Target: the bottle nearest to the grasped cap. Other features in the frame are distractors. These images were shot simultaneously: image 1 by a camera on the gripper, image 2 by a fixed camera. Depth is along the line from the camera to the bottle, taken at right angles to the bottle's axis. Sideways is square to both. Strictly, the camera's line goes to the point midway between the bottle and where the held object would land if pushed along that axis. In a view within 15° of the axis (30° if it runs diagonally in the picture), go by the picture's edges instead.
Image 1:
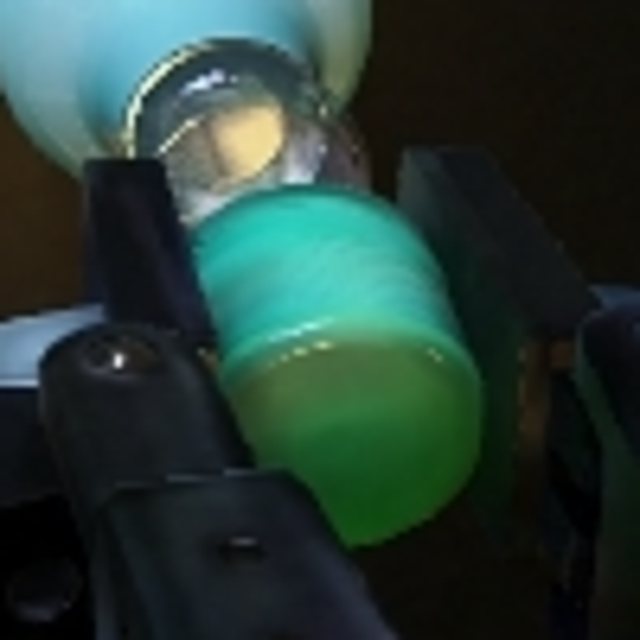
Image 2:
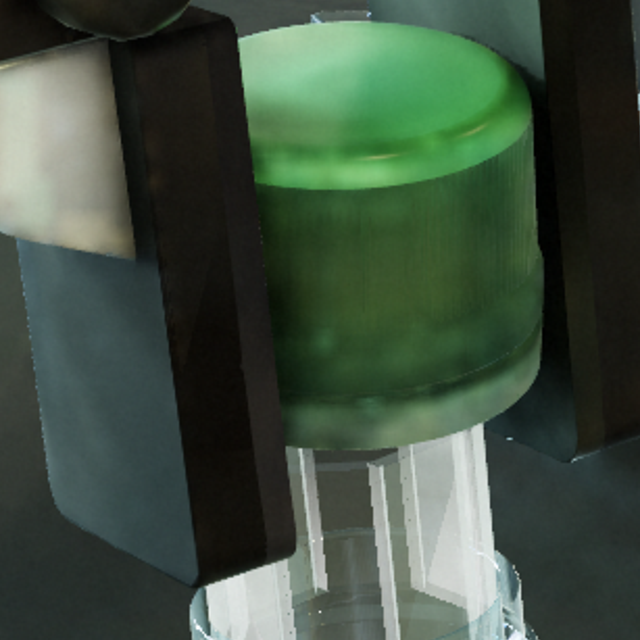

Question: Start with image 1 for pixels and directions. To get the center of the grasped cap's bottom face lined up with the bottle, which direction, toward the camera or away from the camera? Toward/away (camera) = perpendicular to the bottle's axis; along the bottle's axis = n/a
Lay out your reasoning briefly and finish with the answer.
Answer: Image 1: leading end at (293, 300), bottle at (276, 264)
Image 2: leading end at (351, 364), bottle at (334, 417)
Let g be the gap along the axis, d the offset away from image 1's camera, and s the offset to the right in image 1
s ≈ 0.1 mm
In image 1 it looks 3.6 mm out along the axis: 0.48 g + 0.88 d = 3.6
In image 2 it looks 3.5 mm out along the axis: 0.93 g - 0.23 d + 0.28 s = 3.5
Solving: g = 4.2 mm, d = 1.8 mm
=> Toward
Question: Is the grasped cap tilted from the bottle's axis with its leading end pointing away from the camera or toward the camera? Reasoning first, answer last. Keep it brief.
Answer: Leading end at (293, 300)
20 mm back along its center line: (339, 442)
If it were straight, that would be at (340, 415)
The difference has a component of 25.9 px away from the camera
At about 10.52 px/mm, that's 25.9 / 10.52 = 2.5 mm
Its back end leans asin(2.5 / 20) = 7° that way, so its leading end points toward the camera
=> Toward
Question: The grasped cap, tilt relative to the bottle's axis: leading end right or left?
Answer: Right
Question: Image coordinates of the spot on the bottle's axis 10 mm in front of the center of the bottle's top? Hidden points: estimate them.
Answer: (297, 315)
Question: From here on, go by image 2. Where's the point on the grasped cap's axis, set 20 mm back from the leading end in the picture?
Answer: (344, 91)
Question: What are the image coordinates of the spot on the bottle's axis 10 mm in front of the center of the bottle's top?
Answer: (320, 280)
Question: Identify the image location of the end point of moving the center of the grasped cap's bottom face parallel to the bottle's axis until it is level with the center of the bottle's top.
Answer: (357, 420)
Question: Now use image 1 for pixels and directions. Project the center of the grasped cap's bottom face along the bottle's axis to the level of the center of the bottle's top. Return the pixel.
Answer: (285, 279)
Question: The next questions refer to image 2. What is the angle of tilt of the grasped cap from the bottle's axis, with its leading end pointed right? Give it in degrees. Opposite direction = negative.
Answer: -4
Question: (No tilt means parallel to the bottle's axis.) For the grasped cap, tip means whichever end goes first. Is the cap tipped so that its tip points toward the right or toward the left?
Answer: Its tip points toward the left.
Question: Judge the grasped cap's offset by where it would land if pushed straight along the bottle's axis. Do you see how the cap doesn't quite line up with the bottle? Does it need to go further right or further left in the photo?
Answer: It needs to go further left.
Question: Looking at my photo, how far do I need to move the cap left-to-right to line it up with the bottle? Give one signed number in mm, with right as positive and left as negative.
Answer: -1.5 mm
